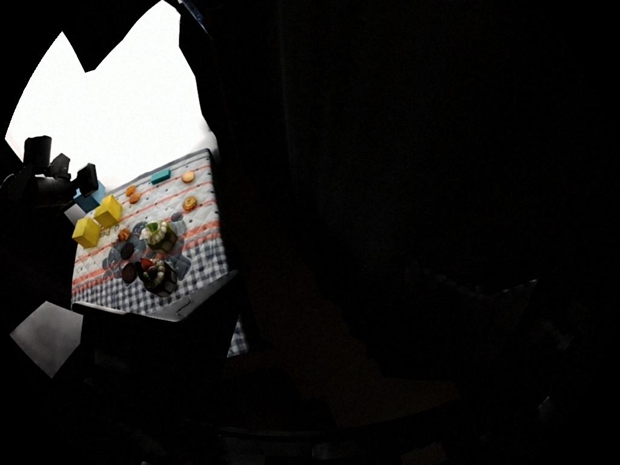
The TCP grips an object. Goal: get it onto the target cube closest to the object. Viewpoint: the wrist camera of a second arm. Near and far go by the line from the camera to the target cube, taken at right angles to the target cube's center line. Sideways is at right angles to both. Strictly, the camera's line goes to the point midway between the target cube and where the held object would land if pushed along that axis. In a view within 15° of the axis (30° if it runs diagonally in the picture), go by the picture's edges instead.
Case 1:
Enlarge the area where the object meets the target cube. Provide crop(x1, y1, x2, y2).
crop(60, 160, 160, 260)
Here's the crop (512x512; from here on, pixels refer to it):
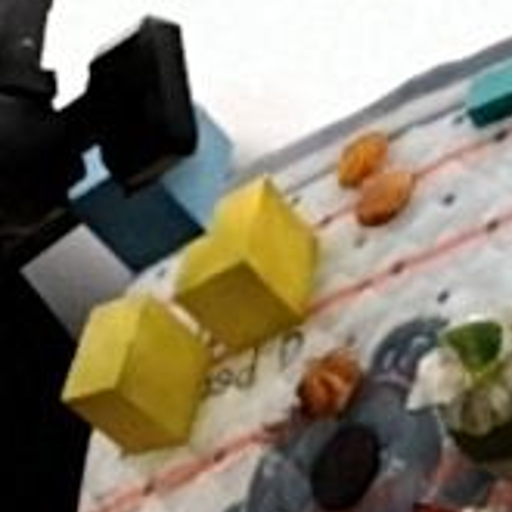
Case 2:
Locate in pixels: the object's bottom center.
[184, 209]
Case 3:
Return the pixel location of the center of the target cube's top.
[217, 235]
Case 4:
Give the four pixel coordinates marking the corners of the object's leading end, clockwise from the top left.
[159, 187], [234, 143], [211, 233], [135, 277]
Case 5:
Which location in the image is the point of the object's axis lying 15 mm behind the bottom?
[167, 191]
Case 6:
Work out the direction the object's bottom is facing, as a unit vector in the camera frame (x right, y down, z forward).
[-0.03, 0.49, 0.87]
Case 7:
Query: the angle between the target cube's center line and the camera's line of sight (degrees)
63
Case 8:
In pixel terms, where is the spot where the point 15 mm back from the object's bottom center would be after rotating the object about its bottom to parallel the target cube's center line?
[167, 191]
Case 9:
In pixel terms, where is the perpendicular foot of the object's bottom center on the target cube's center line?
[180, 195]
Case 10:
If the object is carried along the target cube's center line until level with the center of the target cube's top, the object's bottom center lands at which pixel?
[221, 249]
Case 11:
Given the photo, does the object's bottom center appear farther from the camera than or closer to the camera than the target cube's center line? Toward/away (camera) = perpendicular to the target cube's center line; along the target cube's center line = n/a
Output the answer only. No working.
closer
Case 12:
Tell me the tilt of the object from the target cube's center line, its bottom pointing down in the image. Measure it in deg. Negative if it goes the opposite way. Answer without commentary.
-1
